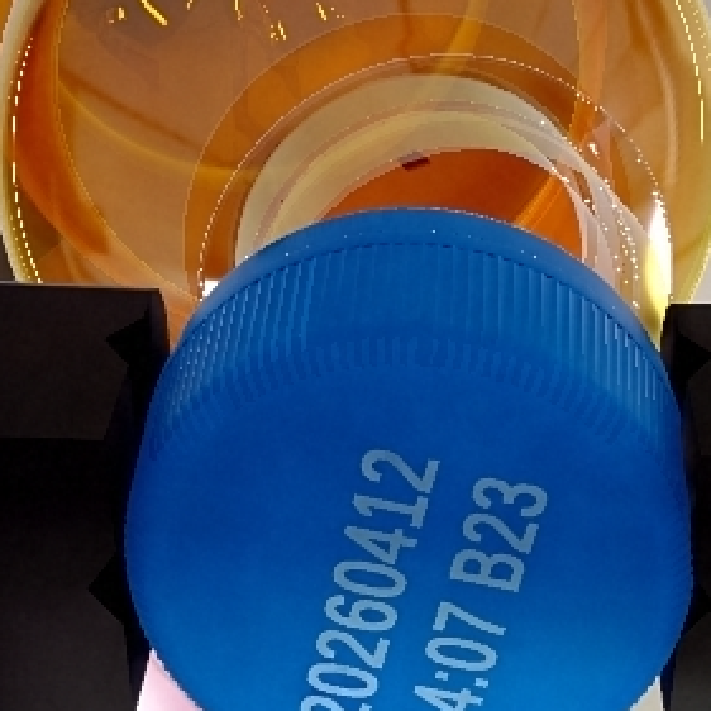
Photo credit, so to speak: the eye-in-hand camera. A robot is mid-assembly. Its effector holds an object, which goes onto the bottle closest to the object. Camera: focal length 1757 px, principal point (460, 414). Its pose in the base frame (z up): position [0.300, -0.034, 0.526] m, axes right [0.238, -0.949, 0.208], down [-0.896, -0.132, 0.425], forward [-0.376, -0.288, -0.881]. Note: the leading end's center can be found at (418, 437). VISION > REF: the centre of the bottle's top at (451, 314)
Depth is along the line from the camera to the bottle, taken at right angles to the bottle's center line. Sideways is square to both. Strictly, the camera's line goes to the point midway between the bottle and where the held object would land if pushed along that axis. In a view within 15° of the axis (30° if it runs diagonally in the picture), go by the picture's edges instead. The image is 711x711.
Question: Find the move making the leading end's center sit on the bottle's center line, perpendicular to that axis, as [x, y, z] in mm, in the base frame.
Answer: [1.3, -5.2, 0.0]

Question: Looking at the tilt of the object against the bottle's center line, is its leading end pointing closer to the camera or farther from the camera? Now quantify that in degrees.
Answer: 0°

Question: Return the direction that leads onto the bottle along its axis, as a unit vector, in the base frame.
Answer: [0.00, 0.00, -1.00]

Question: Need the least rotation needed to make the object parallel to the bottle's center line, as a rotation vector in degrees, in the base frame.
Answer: [11, 9, 0]

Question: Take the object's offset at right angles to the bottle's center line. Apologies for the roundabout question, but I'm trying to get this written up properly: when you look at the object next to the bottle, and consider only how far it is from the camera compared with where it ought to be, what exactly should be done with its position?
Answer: Move it farther from the camera

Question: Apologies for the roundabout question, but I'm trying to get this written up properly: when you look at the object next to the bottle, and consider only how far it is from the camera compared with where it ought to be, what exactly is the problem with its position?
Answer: It's too close to the camera

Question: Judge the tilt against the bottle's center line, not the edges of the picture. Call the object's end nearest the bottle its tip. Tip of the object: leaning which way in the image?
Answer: Right

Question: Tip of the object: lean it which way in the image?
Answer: Left

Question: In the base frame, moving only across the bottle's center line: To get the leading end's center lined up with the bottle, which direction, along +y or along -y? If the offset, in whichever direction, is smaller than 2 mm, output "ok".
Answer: -y
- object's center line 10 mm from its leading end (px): (409, 544)
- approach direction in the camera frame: [-0.21, -0.43, 0.88]
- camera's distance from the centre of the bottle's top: 11.2 cm
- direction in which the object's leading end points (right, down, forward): [0.02, -0.52, 0.85]
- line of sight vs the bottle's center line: 25°

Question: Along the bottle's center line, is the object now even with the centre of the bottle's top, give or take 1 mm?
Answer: no
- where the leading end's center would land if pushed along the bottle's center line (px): (367, 320)
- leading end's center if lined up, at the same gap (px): (514, 428)
